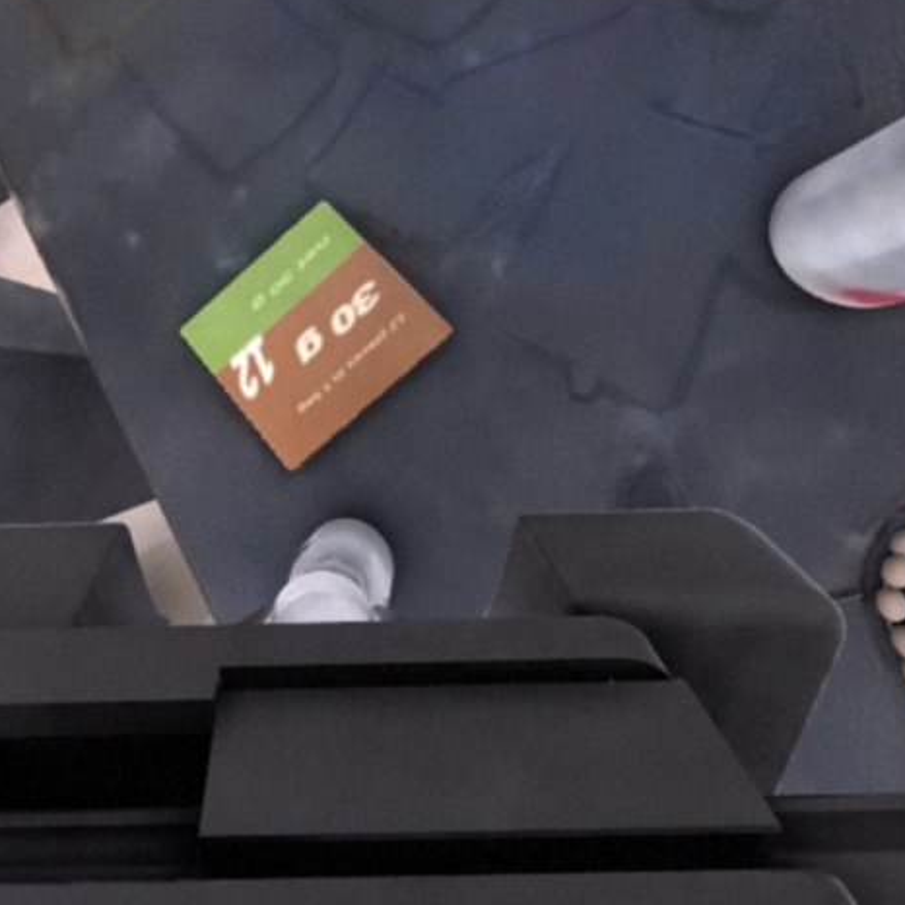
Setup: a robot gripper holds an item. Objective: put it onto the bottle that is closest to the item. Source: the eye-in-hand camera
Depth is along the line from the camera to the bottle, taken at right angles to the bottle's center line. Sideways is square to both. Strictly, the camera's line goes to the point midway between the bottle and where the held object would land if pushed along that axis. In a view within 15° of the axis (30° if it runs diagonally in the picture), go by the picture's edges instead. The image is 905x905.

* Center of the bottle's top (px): (329, 604)
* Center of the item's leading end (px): (322, 617)
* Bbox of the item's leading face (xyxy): [272, 568, 372, 666]
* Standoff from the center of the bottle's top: 11.6 mm
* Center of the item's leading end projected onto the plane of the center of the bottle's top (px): (328, 602)
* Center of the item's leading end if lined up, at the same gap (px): (323, 620)
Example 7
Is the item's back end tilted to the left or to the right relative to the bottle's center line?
Right
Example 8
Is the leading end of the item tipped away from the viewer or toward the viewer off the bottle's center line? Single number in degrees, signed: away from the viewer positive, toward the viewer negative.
-6
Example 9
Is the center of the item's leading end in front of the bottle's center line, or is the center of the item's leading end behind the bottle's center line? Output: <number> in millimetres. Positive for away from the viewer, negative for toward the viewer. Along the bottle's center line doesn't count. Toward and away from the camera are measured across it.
-0.3
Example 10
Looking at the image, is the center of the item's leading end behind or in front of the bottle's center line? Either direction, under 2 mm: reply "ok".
ok
